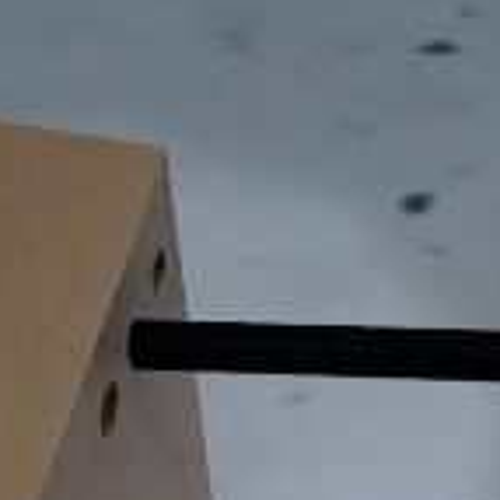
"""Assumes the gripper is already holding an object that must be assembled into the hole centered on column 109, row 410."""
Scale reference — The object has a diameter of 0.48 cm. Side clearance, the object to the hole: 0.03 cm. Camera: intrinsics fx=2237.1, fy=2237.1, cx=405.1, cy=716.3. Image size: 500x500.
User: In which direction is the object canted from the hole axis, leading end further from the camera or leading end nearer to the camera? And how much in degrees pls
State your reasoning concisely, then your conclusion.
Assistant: If it were straight, the object would be seen about 75° from end-on
It's seen about 71° from end-on
Its tail end leans 75 - 71 = 4° nearer to the camera, so its leading end points further from the camera
Final answer: 4° further
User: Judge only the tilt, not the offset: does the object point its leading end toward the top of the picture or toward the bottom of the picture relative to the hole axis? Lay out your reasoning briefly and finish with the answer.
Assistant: Leading end at (136, 344)
30 mm back along its center line: (446, 354)
If it were straight, that would be at (446, 397)
The difference has a component of 41.0 px toward the top of the picture
At about 10.94 px/mm, that's 41.0 / 10.94 = 3.7 mm
Its tail end leans asin(3.7 / 30) = 7° that way, so its leading end points toward the bottom of the picture
Final answer: down
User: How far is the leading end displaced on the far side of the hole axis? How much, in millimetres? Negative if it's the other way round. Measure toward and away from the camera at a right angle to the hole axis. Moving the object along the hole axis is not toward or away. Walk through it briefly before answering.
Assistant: Leading end at (136, 344), hole at (109, 410)
Gap along the axis ≈ 2.1 mm
Pushed straight in, it lands at (114, 340)
Its miss has a component of 5.2 px nearer to the camera
Scale that way ≈ 2.75 px/mm
Offset = 5.2 / 2.75 = 1.9 mm
Final answer: -1.9
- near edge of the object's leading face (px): (127, 343)
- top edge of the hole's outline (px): (113, 381)
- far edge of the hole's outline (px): (116, 411)
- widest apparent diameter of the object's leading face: 52 px
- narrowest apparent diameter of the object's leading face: 17 px
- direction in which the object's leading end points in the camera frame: [-0.98, -0.07, 0.21]
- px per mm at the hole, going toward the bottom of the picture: 10.5
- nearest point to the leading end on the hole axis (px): (130, 413)
